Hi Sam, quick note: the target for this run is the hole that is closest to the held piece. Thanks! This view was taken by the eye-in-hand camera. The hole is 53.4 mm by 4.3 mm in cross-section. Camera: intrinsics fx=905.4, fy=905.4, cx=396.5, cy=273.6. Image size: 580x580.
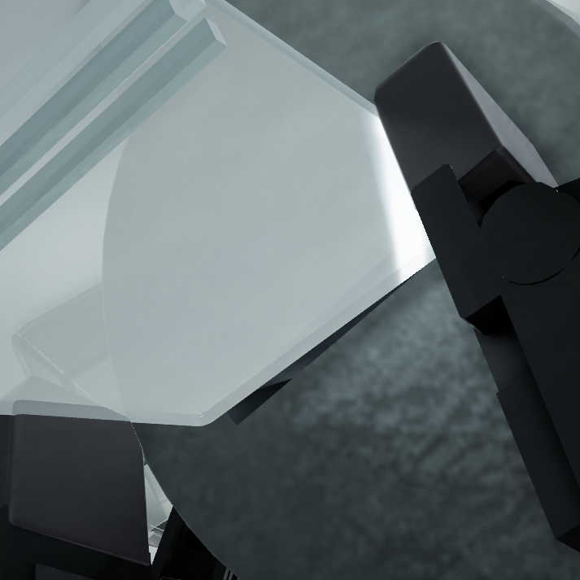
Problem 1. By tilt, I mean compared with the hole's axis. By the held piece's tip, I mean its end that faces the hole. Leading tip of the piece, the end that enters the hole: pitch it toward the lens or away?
Toward the lens

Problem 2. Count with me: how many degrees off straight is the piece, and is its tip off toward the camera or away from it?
4 degrees, away from the camera.

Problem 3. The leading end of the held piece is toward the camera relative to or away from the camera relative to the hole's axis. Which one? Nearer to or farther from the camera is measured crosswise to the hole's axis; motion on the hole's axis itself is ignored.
Toward

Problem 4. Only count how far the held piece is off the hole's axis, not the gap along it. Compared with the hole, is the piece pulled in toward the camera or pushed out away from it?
Pulled in

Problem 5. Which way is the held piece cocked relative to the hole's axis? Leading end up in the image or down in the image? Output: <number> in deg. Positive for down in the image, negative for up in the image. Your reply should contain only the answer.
+15

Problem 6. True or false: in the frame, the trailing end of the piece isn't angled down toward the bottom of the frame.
True

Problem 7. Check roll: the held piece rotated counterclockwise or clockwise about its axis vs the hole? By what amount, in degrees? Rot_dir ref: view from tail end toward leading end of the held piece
Clockwise, 1°

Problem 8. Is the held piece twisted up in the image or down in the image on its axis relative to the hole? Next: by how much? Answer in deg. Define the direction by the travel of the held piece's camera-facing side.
Down, 1°

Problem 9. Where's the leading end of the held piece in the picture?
(344, 318)

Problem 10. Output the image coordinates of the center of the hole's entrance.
(349, 310)

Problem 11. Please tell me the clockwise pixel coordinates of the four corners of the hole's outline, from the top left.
(221, 402), (485, 169), (505, 197), (235, 426)

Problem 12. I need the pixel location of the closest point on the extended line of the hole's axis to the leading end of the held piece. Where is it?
(327, 314)

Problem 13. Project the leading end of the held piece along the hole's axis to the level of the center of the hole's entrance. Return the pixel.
(365, 313)

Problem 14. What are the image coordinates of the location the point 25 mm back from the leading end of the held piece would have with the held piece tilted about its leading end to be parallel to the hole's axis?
(215, 349)
